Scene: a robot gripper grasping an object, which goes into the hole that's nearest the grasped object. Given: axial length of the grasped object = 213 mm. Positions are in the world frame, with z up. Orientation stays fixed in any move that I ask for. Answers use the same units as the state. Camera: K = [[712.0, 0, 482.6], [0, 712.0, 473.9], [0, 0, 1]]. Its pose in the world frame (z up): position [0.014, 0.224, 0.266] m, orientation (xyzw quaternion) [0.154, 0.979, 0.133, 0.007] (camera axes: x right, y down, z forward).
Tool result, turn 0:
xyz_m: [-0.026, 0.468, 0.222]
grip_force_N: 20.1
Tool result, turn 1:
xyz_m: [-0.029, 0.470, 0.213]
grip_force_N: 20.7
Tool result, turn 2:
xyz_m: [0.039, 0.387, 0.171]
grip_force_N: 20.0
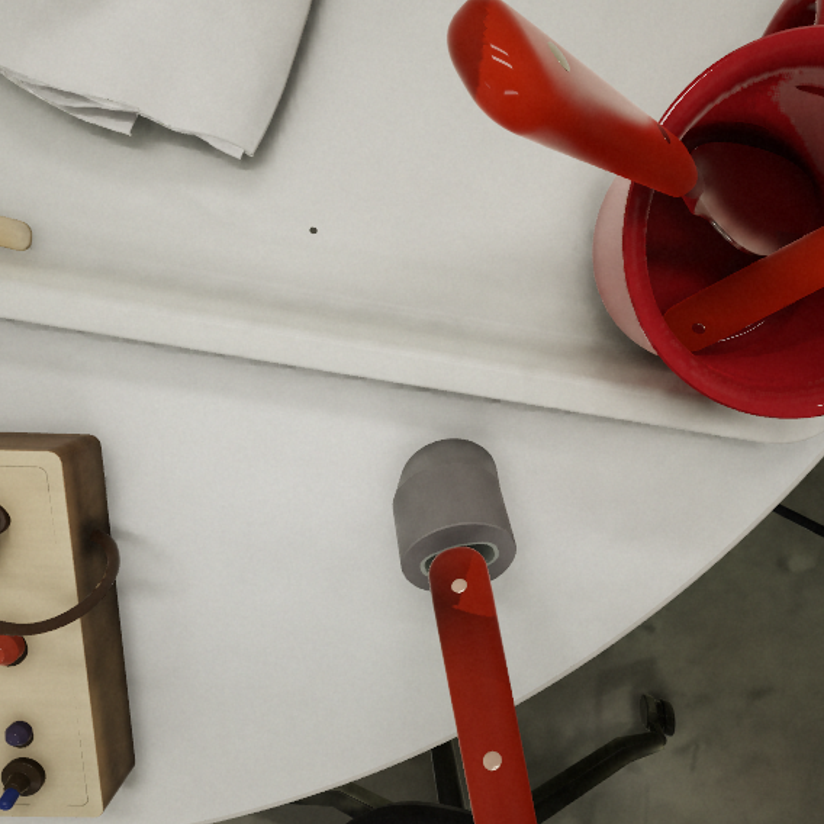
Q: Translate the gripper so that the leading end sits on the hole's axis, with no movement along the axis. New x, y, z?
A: [0.040, 0.397, 0.164]
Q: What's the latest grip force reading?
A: 20.0 N
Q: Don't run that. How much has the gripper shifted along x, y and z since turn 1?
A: [0.068, -0.083, -0.042]
